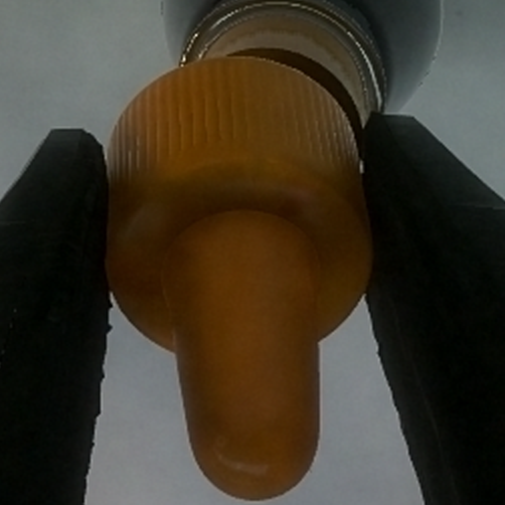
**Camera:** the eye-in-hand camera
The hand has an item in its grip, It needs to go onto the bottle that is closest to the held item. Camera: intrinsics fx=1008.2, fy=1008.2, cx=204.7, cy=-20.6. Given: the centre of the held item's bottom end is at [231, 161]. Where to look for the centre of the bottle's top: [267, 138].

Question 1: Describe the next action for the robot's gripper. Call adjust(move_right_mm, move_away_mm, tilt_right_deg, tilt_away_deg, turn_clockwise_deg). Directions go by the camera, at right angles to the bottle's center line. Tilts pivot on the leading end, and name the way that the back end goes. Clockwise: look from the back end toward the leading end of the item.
adjust(3.7, -1.3, -13, -10, 0)
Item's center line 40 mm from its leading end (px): [253, 422]
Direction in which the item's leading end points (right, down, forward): [-0.03, -0.43, 0.90]
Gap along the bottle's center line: 7.7 mm
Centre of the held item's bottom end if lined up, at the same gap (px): [262, 160]
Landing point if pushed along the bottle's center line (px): [238, 139]
